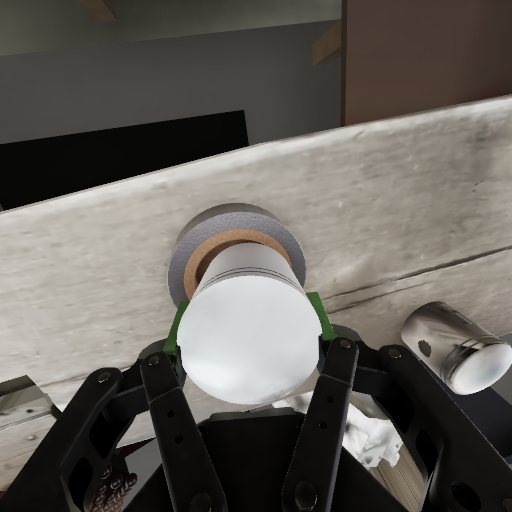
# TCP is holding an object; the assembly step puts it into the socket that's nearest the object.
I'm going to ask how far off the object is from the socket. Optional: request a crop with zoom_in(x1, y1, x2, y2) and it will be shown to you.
zoom_in(80, 160, 330, 410)
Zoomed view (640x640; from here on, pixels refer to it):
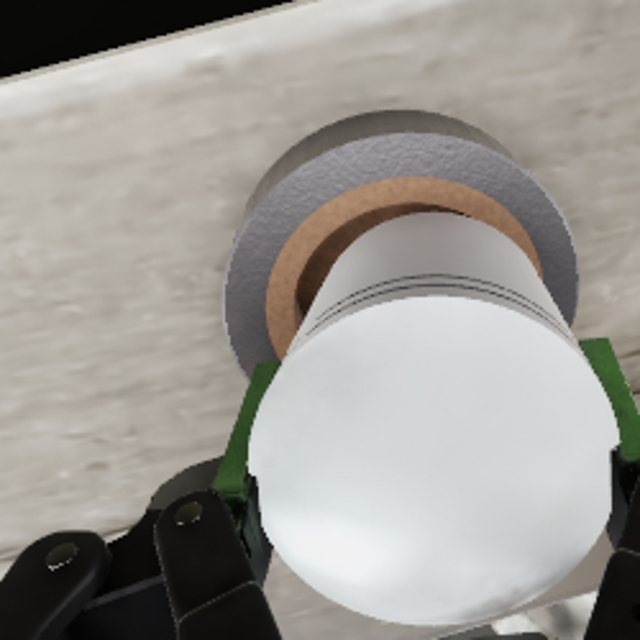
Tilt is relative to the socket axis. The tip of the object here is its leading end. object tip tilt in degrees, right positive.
6
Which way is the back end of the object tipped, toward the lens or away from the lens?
Toward the lens
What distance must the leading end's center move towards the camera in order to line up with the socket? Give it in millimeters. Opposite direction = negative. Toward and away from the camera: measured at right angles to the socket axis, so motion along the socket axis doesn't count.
1.8
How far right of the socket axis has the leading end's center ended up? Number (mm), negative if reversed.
5.7
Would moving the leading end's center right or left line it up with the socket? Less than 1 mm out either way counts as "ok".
left
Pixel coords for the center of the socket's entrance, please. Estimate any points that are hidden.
[409, 309]
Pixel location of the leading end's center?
[433, 325]
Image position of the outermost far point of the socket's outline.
[433, 396]
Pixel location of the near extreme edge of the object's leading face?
[407, 214]
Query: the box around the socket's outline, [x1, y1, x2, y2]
[293, 203, 518, 401]
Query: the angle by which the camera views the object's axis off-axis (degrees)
22
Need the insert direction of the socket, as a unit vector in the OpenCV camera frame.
[-0.18, -0.41, 0.89]
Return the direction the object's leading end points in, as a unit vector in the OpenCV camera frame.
[-0.03, -0.25, 0.97]
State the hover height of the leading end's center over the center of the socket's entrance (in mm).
9.9
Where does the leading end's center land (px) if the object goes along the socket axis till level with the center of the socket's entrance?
[428, 309]
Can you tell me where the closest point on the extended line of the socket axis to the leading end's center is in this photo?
[413, 325]
